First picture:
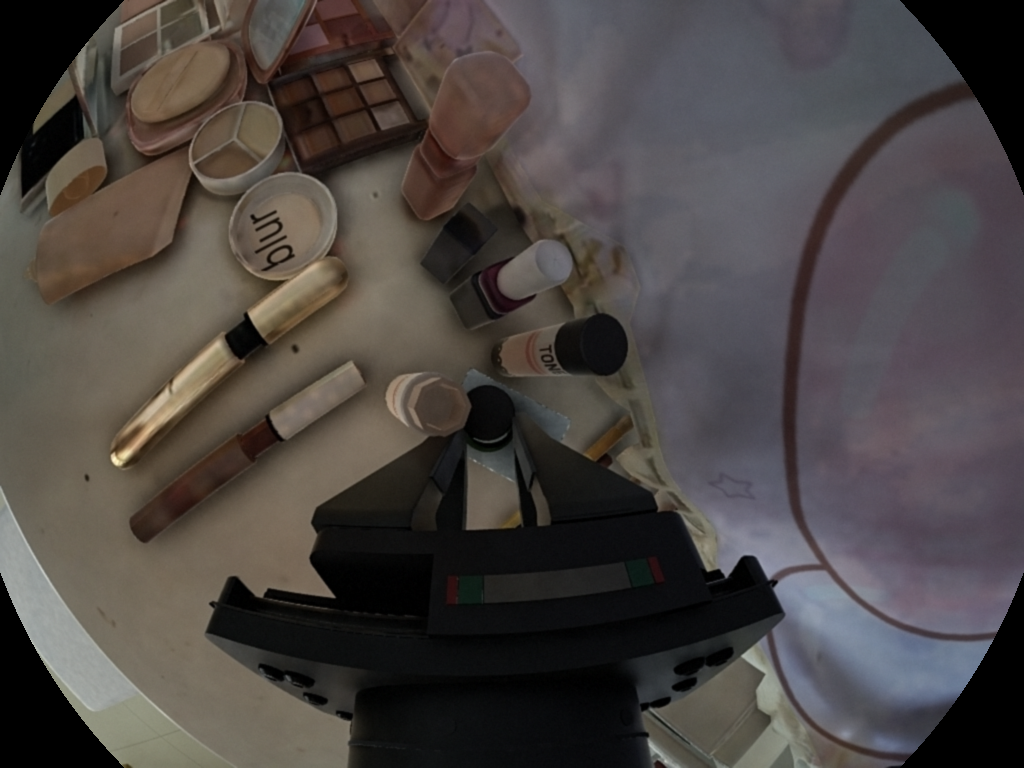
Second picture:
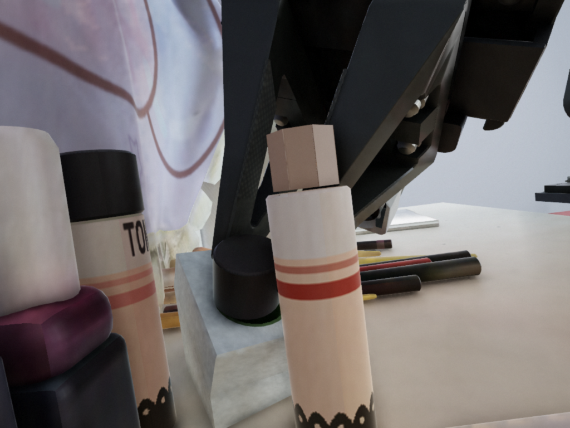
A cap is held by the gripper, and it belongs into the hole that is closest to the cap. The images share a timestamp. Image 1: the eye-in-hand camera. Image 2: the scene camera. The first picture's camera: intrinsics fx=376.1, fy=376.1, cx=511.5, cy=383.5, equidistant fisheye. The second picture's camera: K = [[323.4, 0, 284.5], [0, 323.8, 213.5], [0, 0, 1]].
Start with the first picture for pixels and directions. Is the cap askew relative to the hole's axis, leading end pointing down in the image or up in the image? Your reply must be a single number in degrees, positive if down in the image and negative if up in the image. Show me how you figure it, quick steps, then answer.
Leading end at [488, 417]
10 mm back along its center line: [487, 414]
If it were straight, that would be at [485, 417]
The difference has a component of 2.5 px up in the image
At about 2.75 px/mm, that's 2.5 / 2.75 = 0.9 mm
Its back end leans asin(0.9 / 10) = 5° that way, so its leading end points down in the image
So: 5
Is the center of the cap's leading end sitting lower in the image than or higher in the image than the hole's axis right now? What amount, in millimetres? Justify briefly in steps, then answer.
Leading end at [488, 417], hole at [487, 423]
Gap along the axis ≈ 1.8 mm
Pushed straight in, it lands at [488, 418]
Its miss has a component of 5.5 px up in the image
Scale that way ≈ 2.53 px/mm
Offset = 5.5 / 2.53 = 2.2 mm
So: Higher, 2.2 mm
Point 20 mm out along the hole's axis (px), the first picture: [482, 422]
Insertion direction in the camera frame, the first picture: [0.03, 0.12, 0.99]
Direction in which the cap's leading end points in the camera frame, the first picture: [-0.02, 0.21, 0.98]
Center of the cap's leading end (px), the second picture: [247, 296]
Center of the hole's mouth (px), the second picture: [252, 298]
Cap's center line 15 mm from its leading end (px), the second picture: [249, 254]
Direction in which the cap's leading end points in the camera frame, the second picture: [-0.10, 0.88, 0.46]
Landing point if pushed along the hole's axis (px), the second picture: [246, 301]
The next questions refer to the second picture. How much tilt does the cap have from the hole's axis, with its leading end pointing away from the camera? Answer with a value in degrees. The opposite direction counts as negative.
3
